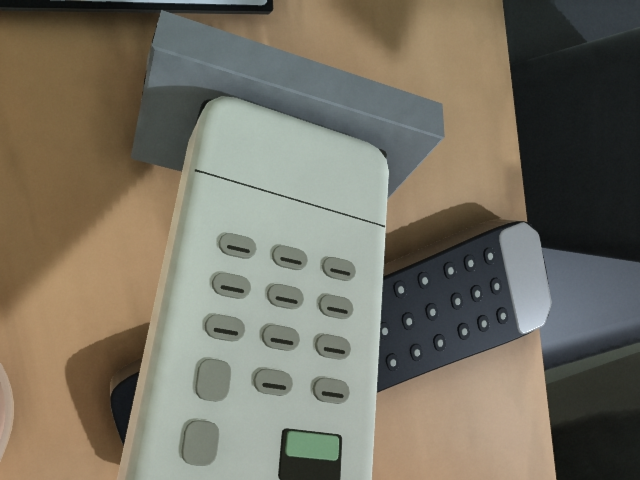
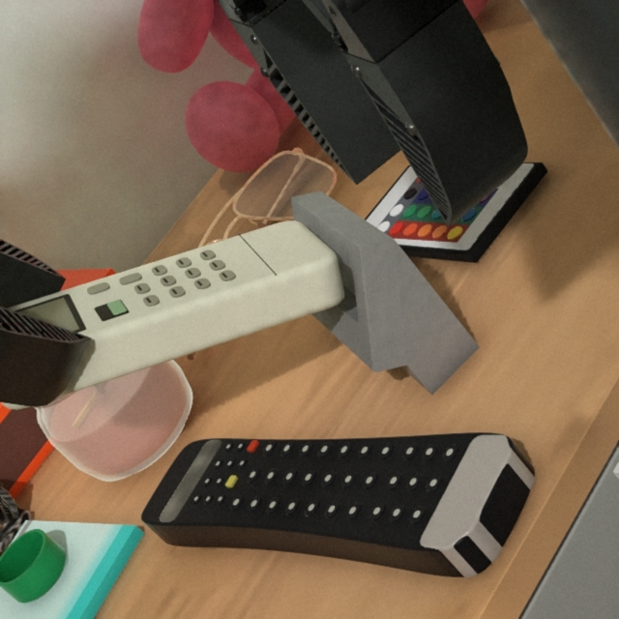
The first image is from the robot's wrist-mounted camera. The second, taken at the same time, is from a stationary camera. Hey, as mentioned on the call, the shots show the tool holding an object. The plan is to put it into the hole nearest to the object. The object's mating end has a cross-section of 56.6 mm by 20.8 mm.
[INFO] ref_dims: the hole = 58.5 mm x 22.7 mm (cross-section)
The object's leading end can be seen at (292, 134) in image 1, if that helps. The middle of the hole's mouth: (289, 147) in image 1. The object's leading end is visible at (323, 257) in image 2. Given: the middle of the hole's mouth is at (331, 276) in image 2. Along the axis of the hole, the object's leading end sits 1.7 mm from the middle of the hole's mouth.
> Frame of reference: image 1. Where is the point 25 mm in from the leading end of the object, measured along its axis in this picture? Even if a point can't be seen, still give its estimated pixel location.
(282, 209)

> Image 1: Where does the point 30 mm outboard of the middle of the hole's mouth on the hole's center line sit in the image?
(281, 230)

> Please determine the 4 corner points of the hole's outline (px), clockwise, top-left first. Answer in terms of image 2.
(305, 233), (352, 269), (359, 324), (311, 283)

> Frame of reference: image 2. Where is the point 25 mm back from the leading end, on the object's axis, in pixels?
(266, 275)

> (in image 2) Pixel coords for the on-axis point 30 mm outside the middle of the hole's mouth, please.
(261, 292)

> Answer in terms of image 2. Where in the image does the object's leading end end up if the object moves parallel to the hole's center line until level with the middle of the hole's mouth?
(327, 256)

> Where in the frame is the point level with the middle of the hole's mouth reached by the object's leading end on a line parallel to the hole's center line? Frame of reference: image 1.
(292, 129)

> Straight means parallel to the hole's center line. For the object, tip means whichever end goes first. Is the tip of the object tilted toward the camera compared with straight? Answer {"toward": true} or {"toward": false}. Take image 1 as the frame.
{"toward": true}

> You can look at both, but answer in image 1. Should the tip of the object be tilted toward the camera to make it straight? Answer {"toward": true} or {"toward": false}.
{"toward": false}

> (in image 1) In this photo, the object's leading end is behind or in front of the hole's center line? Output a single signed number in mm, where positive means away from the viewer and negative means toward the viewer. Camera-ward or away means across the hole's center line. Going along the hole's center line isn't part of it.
-8.6

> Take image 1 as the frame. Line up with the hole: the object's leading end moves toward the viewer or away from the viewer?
away

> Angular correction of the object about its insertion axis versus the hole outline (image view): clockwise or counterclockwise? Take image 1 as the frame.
counterclockwise

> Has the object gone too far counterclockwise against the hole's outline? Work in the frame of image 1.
No

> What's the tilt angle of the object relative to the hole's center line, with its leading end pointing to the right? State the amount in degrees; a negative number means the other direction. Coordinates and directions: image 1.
1.4

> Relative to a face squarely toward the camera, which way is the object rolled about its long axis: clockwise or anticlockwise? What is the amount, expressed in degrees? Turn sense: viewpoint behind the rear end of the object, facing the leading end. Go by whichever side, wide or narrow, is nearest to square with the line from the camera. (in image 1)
17.3 degrees clockwise

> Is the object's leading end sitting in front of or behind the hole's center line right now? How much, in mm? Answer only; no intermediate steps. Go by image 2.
1.0 mm in front

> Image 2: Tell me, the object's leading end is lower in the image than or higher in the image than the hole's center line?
higher
